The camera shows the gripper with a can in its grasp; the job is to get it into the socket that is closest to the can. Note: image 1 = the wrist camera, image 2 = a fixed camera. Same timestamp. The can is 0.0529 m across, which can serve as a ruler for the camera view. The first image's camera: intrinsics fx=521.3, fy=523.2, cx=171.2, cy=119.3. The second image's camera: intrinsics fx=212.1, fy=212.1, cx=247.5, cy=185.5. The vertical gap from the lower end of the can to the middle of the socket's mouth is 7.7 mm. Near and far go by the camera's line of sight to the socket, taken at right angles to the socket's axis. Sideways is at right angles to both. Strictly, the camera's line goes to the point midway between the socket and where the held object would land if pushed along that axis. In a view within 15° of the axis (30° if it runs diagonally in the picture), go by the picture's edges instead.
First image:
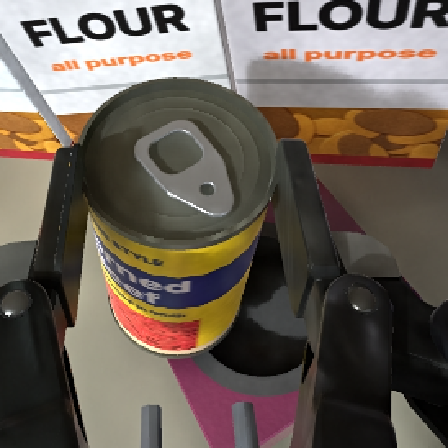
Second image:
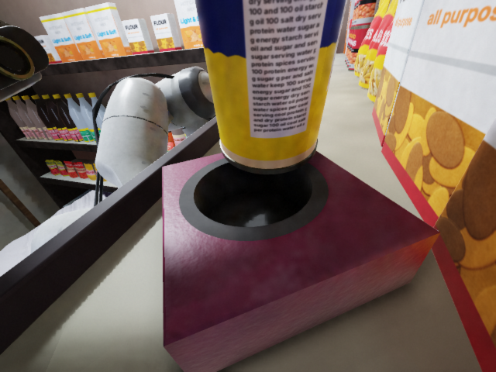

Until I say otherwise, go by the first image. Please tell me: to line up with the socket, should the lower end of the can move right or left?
Right
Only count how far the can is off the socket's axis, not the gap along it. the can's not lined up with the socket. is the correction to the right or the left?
to the right
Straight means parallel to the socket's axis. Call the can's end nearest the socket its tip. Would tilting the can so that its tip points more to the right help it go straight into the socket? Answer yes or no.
yes
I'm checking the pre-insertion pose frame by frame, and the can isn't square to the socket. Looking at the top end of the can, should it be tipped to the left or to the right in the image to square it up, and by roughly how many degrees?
To the left, about 13°
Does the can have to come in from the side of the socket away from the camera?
Yes
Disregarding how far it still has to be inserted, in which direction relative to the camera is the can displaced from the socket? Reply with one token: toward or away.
away
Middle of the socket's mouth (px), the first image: (257, 301)
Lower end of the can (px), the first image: (175, 287)
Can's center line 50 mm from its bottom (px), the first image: (176, 227)
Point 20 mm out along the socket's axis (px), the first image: (253, 285)
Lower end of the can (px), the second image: (267, 141)
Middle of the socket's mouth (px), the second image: (251, 184)
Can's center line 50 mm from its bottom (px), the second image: (269, 33)
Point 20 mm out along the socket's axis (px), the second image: (247, 144)
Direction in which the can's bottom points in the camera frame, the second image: [0.06, 0.67, 0.74]
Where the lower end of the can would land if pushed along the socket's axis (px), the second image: (268, 153)
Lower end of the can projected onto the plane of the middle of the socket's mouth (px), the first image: (179, 293)
